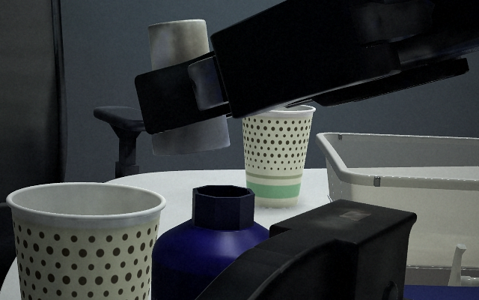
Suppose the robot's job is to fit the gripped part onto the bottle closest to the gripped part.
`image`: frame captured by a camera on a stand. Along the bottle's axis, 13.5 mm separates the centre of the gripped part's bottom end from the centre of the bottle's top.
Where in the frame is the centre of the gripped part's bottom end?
(191, 150)
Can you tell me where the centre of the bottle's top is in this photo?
(223, 191)
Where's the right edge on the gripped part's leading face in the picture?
(230, 145)
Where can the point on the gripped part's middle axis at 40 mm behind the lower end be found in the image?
(178, 42)
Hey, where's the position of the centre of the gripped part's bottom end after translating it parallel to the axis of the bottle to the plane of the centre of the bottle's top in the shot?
(190, 185)
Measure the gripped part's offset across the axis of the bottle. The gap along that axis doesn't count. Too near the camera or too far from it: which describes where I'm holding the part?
Too far from it.
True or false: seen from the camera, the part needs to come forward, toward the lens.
True
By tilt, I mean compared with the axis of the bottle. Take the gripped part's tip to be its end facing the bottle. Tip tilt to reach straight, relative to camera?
4° away from the camera.
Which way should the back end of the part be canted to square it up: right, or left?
It should be canted right.
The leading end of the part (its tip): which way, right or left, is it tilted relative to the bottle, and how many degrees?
Right, 9°
